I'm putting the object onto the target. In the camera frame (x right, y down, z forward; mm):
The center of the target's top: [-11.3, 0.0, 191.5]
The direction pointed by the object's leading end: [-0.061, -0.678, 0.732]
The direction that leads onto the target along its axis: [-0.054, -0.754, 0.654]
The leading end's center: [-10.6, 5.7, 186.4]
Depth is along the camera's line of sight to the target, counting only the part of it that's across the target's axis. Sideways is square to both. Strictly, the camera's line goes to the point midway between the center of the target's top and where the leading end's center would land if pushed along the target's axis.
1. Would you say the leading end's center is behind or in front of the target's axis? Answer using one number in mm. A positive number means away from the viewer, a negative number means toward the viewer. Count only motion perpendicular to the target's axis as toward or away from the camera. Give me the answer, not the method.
0.0
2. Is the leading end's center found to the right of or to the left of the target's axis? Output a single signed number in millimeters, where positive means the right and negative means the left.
0.3
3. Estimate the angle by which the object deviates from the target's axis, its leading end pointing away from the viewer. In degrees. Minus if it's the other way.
6
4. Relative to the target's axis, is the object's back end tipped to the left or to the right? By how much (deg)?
0°
